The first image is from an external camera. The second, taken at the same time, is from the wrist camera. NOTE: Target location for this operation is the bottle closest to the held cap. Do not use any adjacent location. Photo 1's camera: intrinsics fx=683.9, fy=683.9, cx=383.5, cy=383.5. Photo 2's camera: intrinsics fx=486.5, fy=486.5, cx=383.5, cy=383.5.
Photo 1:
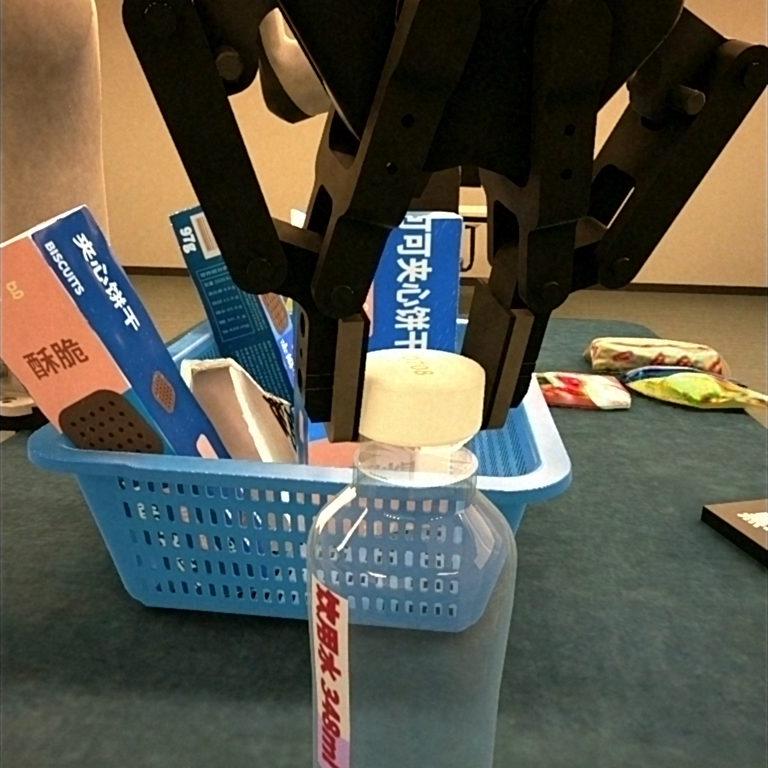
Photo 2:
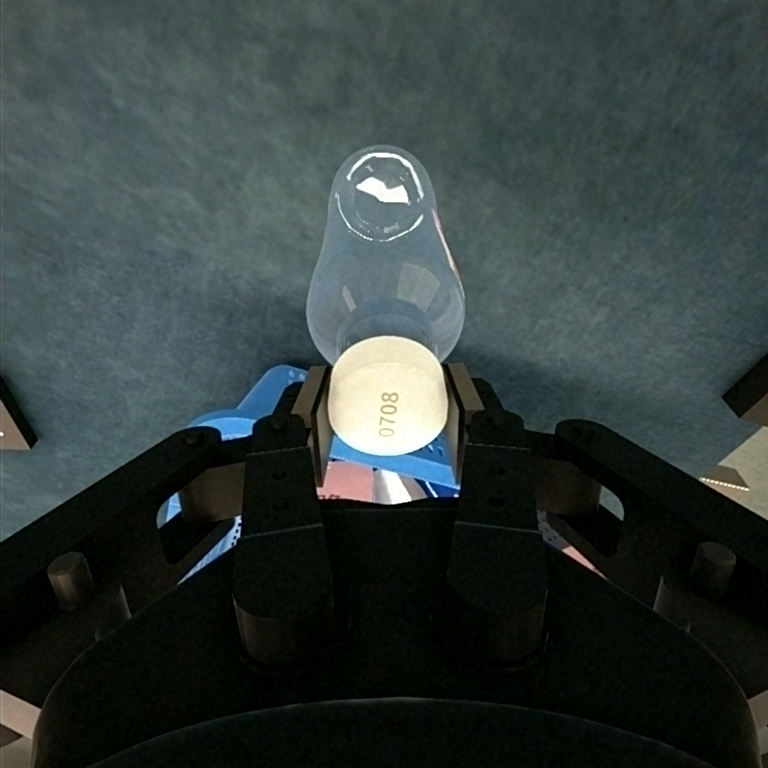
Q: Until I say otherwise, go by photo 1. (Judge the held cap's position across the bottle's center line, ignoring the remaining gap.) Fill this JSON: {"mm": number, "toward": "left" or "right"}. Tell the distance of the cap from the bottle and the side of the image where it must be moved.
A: {"mm": 0.7, "toward": "right"}
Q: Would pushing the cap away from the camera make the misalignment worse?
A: Yes
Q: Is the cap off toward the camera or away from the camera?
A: away from the camera
